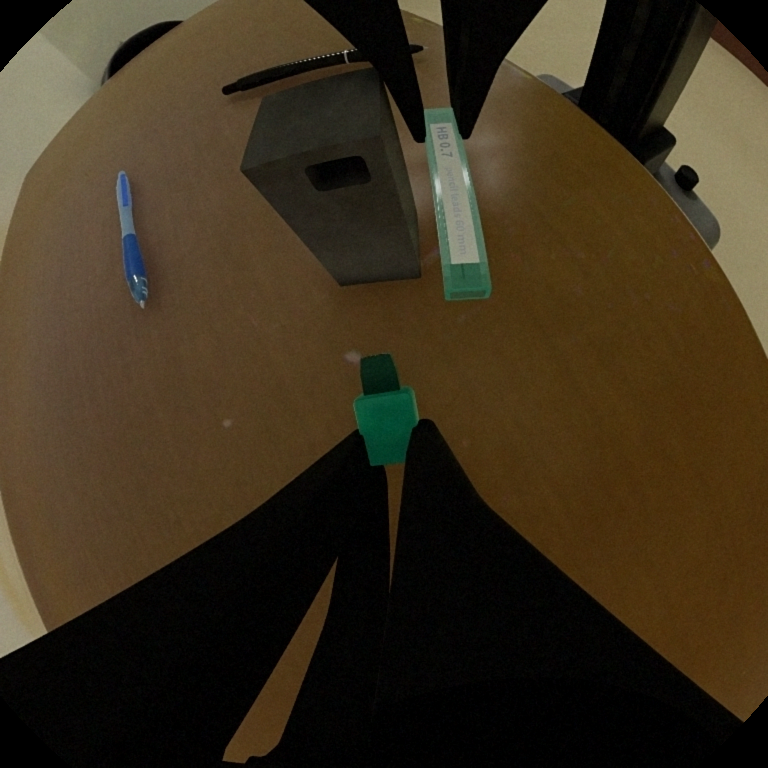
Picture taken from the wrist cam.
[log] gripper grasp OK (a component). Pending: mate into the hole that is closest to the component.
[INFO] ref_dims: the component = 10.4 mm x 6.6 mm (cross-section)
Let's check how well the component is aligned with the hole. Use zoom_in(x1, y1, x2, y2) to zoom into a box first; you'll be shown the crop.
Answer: zoom_in(120, 10, 570, 460)
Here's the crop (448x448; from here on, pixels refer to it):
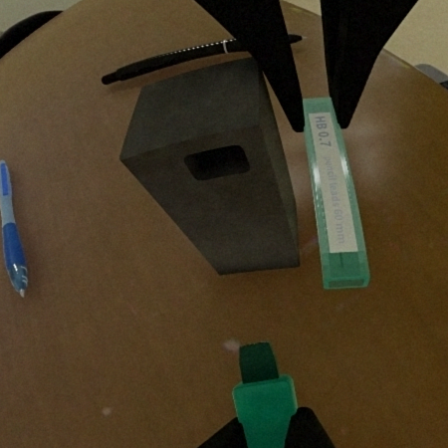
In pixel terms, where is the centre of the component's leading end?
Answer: (254, 343)
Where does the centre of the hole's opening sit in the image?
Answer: (217, 163)
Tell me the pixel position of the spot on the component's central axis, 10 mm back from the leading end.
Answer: (265, 398)
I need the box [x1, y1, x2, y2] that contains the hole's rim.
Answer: [180, 143, 252, 181]
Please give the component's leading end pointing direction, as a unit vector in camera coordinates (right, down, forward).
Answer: [-0.19, -0.97, -0.15]
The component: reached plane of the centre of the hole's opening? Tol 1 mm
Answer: no
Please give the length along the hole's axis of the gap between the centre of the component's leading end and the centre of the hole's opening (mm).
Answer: 40
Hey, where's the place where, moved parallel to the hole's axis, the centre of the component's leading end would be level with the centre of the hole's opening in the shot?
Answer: (253, 168)
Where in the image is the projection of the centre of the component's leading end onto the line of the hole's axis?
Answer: (209, 342)
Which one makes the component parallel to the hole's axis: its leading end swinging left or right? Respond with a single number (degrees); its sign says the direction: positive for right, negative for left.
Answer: 12
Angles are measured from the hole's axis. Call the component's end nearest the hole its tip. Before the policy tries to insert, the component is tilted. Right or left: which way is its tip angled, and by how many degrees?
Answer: Left, 12 degrees
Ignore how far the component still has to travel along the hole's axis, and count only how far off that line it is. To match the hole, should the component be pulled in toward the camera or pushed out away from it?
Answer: Pulled in
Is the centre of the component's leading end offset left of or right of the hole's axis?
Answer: right
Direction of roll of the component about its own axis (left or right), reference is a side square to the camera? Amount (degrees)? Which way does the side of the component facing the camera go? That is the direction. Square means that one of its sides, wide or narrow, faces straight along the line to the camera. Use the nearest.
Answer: 12° left
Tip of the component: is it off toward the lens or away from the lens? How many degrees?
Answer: Toward the lens, 16°
